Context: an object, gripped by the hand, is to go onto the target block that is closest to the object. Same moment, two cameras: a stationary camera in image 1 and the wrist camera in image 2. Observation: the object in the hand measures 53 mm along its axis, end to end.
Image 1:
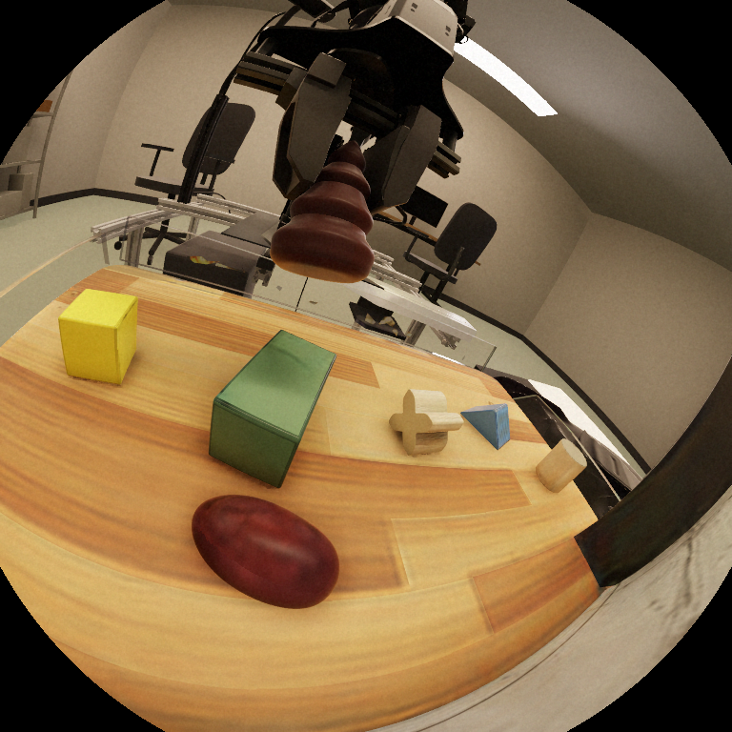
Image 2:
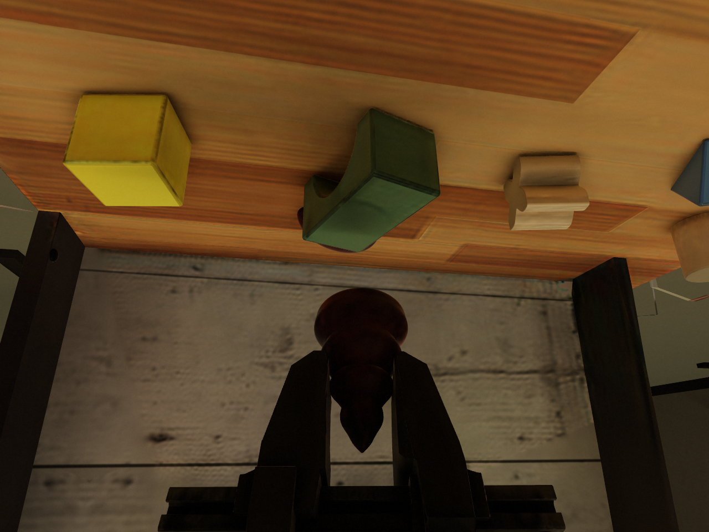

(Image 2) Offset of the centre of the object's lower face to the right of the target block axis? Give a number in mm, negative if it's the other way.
-2.2
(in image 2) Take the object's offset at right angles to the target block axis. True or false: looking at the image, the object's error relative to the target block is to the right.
False
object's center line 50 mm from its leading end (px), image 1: [352, 146]
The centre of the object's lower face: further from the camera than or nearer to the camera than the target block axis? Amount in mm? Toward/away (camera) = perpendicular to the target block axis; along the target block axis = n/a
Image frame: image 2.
nearer, 0.4 mm
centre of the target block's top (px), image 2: [365, 220]
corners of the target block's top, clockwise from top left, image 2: [300, 240], [372, 173], [442, 195], [359, 254]
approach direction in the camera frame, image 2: [-0.01, -0.93, 0.38]
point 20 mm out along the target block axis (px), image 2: [365, 266]
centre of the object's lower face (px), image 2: [360, 313]
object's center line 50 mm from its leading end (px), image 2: [362, 443]
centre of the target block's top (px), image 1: [287, 371]
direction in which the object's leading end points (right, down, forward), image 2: [0.00, -0.68, 0.73]
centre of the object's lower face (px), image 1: [317, 273]
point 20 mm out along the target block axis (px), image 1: [303, 325]
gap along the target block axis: 38.8 mm
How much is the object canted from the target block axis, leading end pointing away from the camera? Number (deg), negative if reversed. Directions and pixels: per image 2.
25
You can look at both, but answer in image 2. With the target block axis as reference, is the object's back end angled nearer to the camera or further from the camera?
nearer
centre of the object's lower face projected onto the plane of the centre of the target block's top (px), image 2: [359, 220]
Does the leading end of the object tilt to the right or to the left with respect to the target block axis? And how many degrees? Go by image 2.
0°
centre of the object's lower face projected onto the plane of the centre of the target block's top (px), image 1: [282, 370]
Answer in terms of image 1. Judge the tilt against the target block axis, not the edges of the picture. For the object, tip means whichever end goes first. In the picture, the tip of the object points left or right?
right
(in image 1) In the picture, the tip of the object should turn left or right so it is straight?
left
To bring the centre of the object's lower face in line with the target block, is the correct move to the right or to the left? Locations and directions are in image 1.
right
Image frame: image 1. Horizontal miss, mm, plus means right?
-2.2 mm
